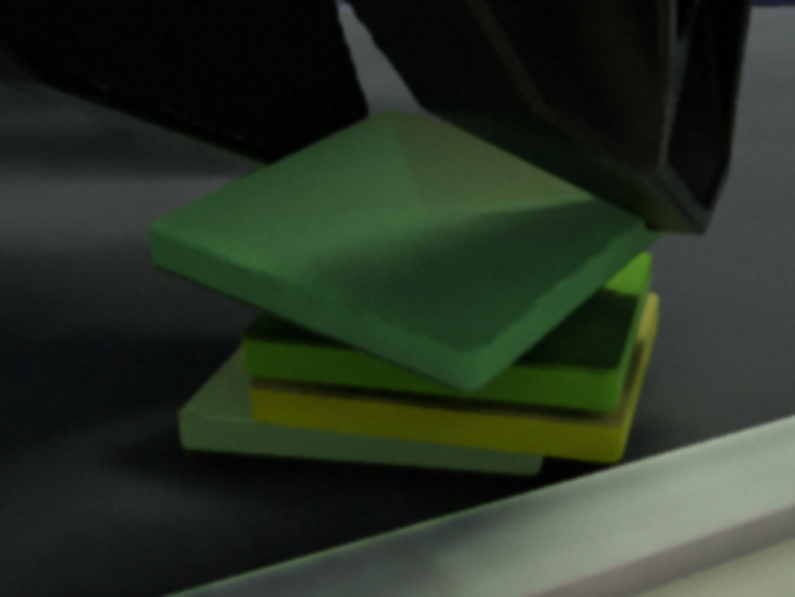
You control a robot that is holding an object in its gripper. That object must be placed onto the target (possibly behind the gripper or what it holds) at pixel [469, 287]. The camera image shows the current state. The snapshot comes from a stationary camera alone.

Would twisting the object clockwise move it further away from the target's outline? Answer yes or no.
Yes

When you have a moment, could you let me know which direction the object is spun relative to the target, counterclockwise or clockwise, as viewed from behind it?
Clockwise

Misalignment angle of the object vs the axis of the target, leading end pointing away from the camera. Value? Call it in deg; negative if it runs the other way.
11

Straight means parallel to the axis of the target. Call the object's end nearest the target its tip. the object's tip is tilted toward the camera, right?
no

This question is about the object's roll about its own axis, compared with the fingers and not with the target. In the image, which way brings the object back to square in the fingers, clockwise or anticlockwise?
clockwise

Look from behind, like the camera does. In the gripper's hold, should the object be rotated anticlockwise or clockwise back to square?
It should be rotated clockwise by 2 degrees.

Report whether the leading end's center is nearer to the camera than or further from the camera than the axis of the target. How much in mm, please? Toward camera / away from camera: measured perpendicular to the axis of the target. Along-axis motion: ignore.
Nearer, 6 mm

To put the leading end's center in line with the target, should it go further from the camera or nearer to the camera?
Further
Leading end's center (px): (423, 246)
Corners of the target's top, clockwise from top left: (234, 333), (359, 227), (655, 251), (619, 369)
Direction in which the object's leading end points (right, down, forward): [-0.05, 0.84, 0.54]
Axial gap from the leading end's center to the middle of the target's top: 5 mm
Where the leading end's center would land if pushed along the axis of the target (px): (424, 314)
